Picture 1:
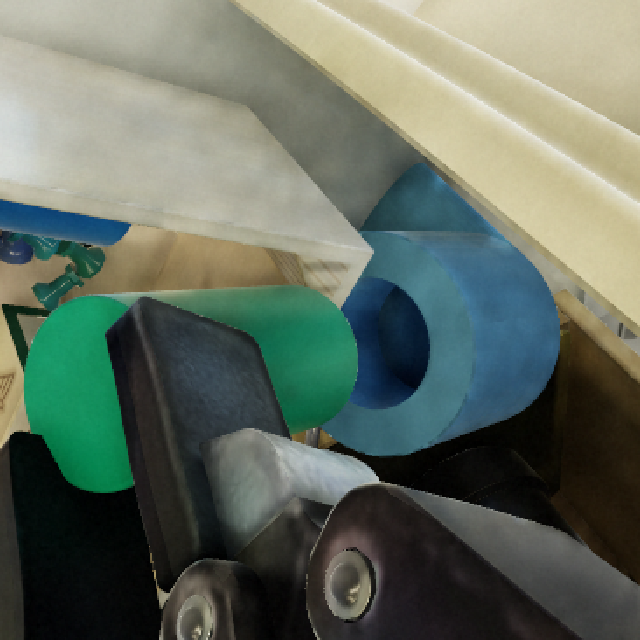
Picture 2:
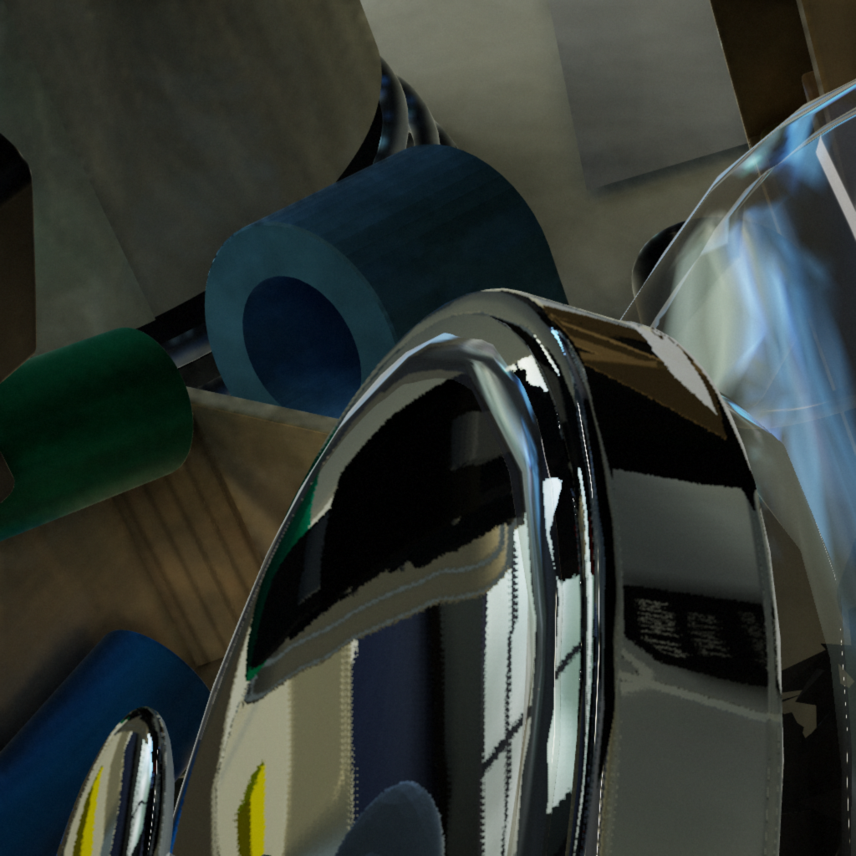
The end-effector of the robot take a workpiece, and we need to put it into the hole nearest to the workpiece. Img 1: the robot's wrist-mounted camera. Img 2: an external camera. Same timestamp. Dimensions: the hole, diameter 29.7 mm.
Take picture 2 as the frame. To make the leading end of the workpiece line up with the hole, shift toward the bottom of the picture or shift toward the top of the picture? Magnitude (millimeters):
5.5 mm down
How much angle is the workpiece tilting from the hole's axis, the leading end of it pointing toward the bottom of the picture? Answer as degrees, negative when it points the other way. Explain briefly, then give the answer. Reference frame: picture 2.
Leading end at [144, 400]
30 mm back along its center line: [8, 451]
If it were straight, that would be at [19, 467]
The difference has a component of 19.7 px toward the top of the picture
At about 5.89 px/mm, that's 19.7 / 5.89 = 3.3 mm
Its rear end leans asin(3.3 / 30) = 6° that way, so its leading end points toward the bottom of the picture
Answer: 6
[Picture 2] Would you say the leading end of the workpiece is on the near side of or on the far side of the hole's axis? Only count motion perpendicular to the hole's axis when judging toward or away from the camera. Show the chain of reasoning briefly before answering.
Picture 2: leading end at [144, 400], hole at [301, 350]
Picture 1: leading end at [294, 356], hole at [370, 343]
Let g be the gap along the axis, d the offset away from picture 2's camera, and s the offset downward in picture 2
s ≈ -5.5 mm
In picture 2 it looks 28.6 mm out along the axis: 0.76 g + 0.65 d + 0.01 s = 28.6
In picture 1 it looks 0.2 mm across the axis (down is positive): -0.95 d - 0.32 s = 0.2
Solving: g = 36.3 mm, d = 1.6 mm
Answer: far side
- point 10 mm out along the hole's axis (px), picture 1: [346, 347]
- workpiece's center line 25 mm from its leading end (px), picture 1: [219, 370]
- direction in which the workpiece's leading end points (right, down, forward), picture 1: [0.55, 0.03, 0.83]
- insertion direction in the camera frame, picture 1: [0.64, 0.02, 0.76]
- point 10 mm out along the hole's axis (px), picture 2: [264, 370]
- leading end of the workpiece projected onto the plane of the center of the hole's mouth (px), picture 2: [281, 327]
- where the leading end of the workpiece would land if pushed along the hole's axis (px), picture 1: [392, 340]
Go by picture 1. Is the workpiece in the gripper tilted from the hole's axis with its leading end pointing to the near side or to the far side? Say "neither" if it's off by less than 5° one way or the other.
far side
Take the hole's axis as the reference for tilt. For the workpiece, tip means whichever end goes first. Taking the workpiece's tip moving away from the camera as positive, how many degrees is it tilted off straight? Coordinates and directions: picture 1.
7°
